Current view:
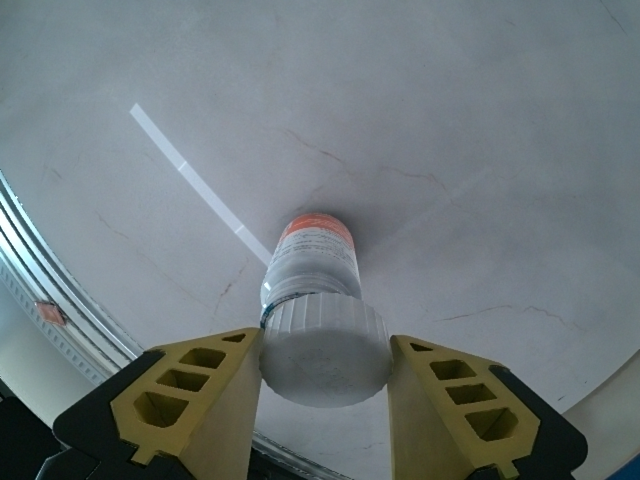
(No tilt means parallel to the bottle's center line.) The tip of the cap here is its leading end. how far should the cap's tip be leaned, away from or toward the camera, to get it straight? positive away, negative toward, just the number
+2°
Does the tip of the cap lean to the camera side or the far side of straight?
It leans to the camera side, by 2°.
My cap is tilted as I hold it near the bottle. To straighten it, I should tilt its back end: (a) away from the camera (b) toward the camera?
b
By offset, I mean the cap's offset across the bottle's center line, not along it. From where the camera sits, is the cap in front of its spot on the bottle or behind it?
in front
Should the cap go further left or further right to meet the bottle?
left
